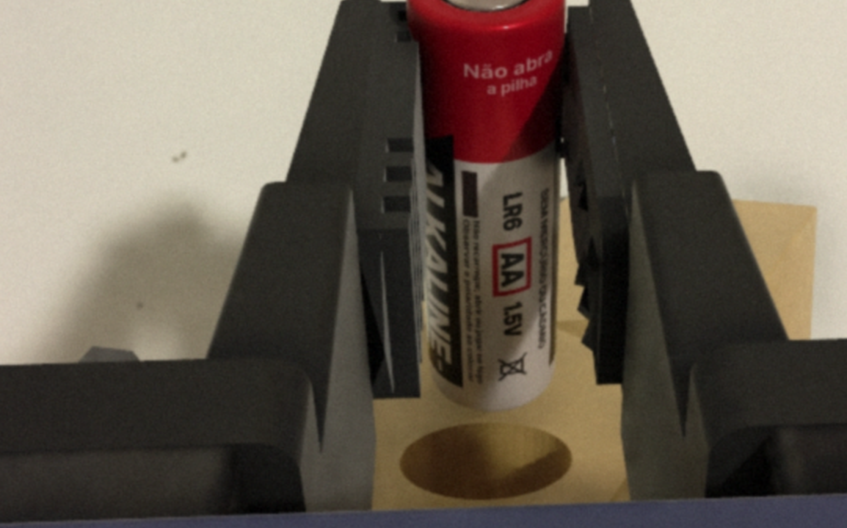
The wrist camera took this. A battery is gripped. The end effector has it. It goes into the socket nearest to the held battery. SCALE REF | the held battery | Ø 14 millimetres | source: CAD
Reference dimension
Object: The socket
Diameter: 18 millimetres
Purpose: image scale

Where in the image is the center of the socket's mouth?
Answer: (486, 458)
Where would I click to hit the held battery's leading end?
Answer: (492, 368)
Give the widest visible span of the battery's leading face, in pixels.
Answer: 126 px
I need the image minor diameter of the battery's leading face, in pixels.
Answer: 92 px
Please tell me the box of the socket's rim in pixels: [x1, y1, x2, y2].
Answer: [400, 422, 572, 499]
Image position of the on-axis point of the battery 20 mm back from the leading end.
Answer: (490, 233)
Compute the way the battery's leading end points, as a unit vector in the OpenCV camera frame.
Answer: [-0.01, 0.75, 0.67]
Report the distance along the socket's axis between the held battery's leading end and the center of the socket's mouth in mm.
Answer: 5.3 mm
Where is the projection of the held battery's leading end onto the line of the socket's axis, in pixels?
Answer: (484, 411)
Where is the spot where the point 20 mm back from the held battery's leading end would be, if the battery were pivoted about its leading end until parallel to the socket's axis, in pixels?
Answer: (488, 195)
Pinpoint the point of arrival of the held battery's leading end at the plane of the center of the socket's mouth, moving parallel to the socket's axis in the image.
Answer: (493, 412)
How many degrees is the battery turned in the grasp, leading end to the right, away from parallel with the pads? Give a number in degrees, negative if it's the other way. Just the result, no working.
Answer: -0.3
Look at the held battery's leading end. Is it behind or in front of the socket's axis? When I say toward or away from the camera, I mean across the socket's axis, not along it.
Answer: Behind
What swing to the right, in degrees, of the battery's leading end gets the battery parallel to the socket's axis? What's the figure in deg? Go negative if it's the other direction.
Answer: 0.2
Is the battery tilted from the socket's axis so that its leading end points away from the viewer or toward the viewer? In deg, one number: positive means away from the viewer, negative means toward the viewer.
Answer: 24.4
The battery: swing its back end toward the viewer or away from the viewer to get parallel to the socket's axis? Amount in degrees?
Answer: Away, 24.4 degrees
